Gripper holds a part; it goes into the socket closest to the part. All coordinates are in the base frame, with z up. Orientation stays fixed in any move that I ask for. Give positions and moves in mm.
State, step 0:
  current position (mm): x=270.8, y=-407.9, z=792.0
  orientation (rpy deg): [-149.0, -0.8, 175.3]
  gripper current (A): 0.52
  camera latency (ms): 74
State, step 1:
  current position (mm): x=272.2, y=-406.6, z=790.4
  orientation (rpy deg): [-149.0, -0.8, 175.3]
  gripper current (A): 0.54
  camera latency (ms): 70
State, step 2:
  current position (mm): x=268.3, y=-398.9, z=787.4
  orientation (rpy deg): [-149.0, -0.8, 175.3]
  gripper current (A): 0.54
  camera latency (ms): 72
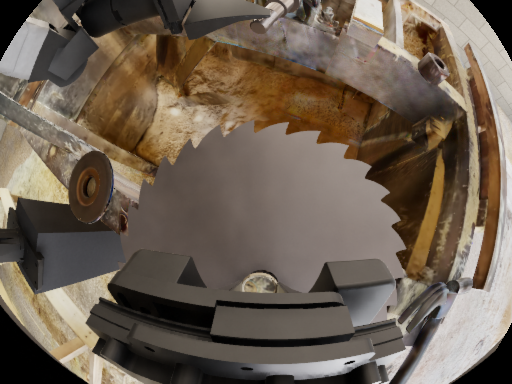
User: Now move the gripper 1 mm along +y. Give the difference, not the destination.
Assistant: x=0.0, y=1.0, z=0.0
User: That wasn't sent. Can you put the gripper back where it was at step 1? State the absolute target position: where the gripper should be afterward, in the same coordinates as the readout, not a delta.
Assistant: x=272.2, y=-406.6, z=790.4
